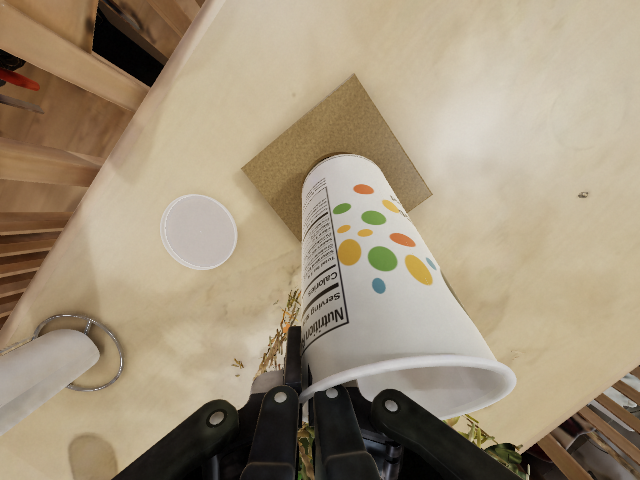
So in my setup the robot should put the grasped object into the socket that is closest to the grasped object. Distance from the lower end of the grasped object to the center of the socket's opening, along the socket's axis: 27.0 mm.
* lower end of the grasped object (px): (344, 196)
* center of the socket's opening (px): (340, 194)
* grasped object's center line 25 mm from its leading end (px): (348, 210)
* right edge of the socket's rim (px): (381, 194)
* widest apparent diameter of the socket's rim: 83 px
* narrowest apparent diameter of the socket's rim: 80 px
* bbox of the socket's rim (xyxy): [300, 151, 380, 234]
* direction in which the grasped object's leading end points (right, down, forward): [-0.05, -0.65, 0.76]
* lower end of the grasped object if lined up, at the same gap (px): (343, 195)
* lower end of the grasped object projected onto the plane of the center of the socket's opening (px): (341, 195)
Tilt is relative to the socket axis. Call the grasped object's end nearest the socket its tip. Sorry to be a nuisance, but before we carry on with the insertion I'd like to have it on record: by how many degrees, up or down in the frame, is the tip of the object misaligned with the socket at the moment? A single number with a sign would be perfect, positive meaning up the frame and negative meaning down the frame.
+28°
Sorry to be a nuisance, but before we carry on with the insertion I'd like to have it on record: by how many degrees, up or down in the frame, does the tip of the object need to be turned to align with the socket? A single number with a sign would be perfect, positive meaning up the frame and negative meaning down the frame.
-28°
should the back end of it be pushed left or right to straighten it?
left
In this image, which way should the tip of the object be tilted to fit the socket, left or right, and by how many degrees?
Right, 3 degrees
